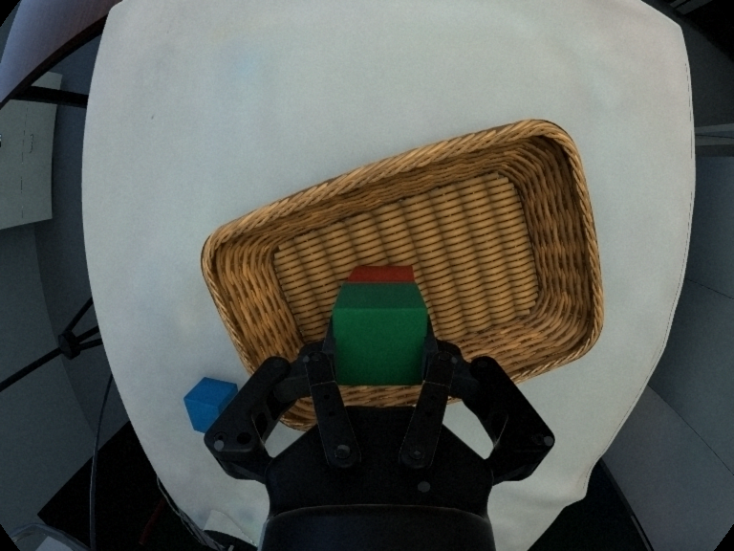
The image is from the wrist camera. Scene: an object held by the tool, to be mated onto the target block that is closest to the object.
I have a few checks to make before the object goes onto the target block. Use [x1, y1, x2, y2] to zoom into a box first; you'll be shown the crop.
[300, 230, 440, 370]
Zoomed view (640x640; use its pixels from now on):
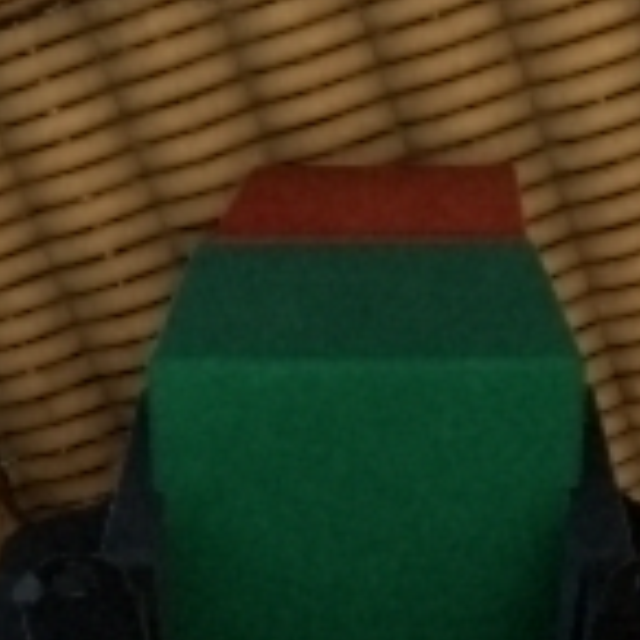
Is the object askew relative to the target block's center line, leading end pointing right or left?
Left
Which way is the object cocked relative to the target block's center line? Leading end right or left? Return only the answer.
Left
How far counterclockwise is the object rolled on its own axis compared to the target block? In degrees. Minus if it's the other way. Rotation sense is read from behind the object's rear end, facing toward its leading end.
-1
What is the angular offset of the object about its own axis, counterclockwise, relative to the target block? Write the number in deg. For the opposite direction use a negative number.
-1
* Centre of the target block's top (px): (370, 386)
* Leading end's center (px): (365, 392)
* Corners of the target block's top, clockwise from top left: (204, 236), (530, 233), (525, 524), (222, 523)
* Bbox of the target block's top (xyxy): [204, 233, 530, 524]
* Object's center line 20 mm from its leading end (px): (365, 446)
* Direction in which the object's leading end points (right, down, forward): [0.04, -0.26, 0.97]
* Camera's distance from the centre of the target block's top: 22.0 cm
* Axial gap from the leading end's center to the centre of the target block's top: 8.4 mm
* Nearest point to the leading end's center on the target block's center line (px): (367, 406)
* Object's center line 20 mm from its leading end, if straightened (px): (356, 446)
